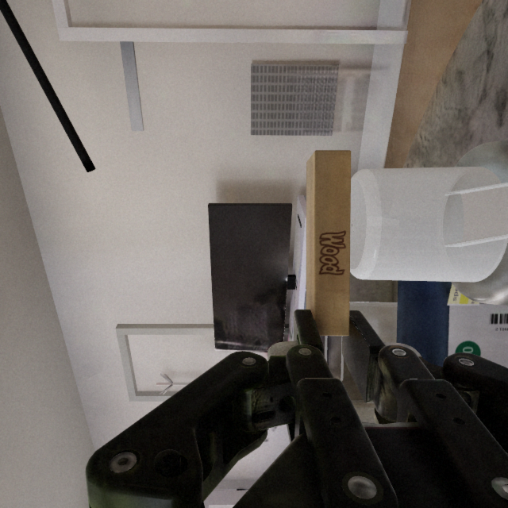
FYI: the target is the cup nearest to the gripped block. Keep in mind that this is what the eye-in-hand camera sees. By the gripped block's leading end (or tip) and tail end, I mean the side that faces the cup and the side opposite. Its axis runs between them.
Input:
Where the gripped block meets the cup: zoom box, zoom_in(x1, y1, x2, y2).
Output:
zoom_in(190, 140, 500, 450)
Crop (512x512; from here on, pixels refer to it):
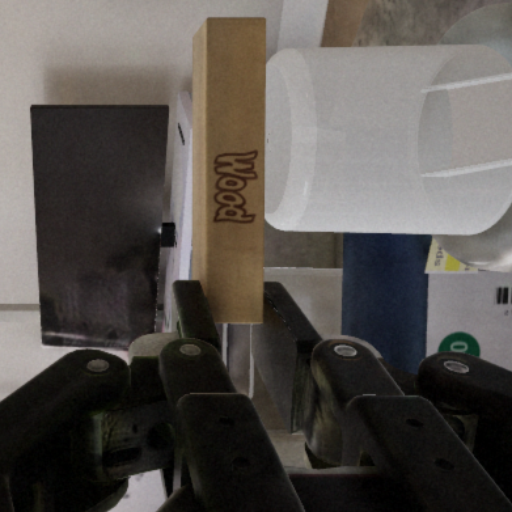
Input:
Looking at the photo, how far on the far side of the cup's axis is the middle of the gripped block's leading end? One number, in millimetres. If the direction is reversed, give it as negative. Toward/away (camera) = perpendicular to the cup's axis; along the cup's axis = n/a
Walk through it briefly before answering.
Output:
Leading end at (253, 171), cup at (268, 140)
Gap along the axis ≈ 1.4 mm
Pushed straight on, it lands at (258, 171)
Its miss has a component of 9.6 px further from the camera
Scale that way ≈ 1.05 px/mm
Offset = 9.6 / 1.05 = 9.1 mm
Answer: 9.1
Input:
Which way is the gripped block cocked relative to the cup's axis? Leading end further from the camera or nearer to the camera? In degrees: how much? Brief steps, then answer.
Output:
Leading end at (253, 171)
10 mm back along its center line: (215, 171)
If it were straight, that would be at (215, 171)
The difference has a component of 0.1 px further from the camera
At about 0.73 px/mm, that's 0.1 / 0.73 = 0.1 mm
Its tail end leans asin(0.1 / 10) = 1° that way, so its leading end points nearer to the camera
Answer: nearer, 1°
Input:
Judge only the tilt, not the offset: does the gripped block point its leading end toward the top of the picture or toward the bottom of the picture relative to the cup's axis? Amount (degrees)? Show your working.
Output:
Leading end at (253, 171)
10 mm back along its center line: (215, 171)
If it were straight, that would be at (215, 171)
The difference has a component of 0.3 px toward the bottom of the picture
At about 3.83 px/mm, that's 0.3 / 3.83 = 0.1 mm
Its tail end leans asin(0.1 / 10) = 1° that way, so its leading end points toward the top of the picture
Answer: up, 1°
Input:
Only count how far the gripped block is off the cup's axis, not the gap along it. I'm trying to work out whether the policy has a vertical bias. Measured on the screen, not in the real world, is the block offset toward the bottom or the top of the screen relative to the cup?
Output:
Bottom
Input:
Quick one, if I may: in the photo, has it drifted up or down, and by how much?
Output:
Down, 7.9 mm
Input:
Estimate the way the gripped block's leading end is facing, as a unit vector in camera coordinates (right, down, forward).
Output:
[1.00, -0.01, 0.00]
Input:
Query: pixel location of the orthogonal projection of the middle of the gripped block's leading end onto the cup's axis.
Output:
(263, 140)
